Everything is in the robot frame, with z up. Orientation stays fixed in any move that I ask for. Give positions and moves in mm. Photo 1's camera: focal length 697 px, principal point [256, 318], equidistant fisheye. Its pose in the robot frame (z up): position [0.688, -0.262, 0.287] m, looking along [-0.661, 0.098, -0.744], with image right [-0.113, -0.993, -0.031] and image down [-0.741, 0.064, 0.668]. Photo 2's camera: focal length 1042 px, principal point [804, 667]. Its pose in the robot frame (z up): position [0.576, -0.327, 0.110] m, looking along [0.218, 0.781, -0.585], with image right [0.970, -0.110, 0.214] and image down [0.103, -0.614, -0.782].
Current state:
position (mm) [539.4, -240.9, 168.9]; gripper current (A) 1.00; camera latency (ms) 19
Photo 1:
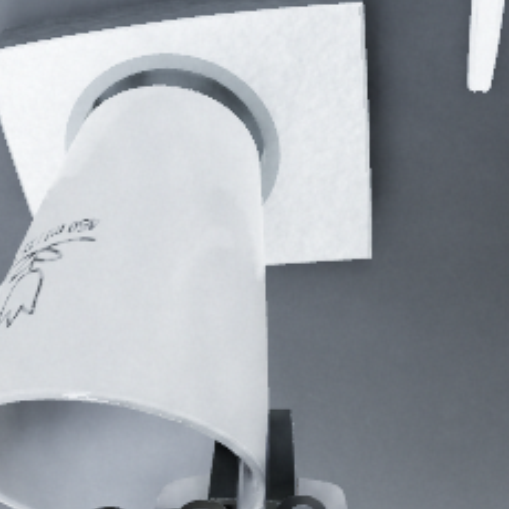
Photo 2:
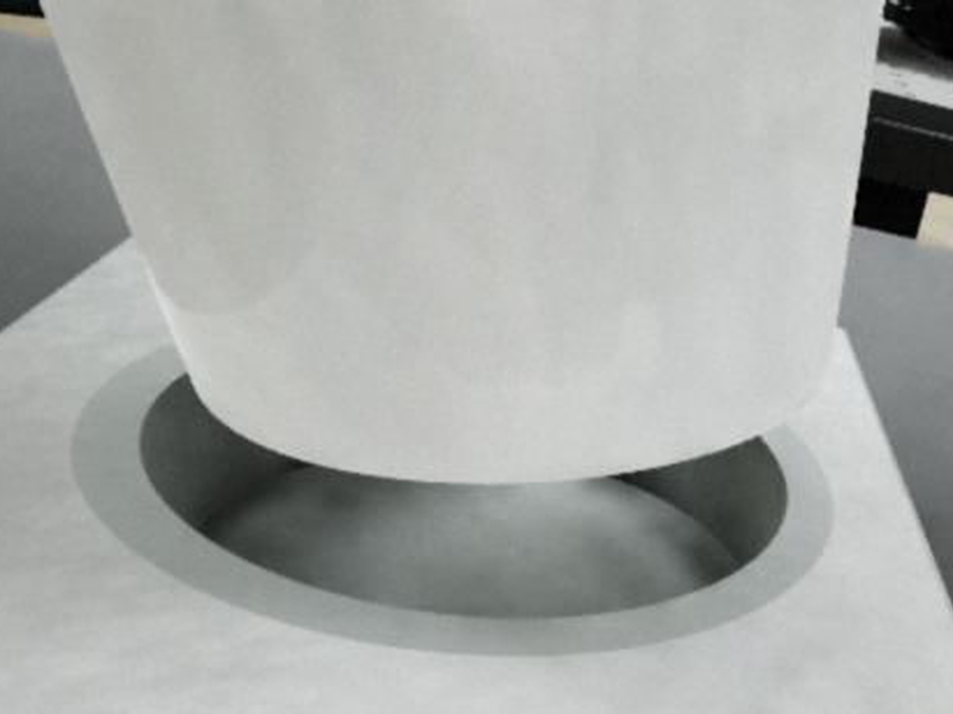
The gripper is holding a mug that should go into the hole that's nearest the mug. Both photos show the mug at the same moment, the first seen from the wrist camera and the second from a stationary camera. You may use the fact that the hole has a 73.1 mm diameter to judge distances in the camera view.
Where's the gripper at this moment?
[539.4, -240.9, 168.9]
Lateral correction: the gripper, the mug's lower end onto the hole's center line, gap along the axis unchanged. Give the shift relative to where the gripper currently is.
[-3.9, 1.0, 0.0]
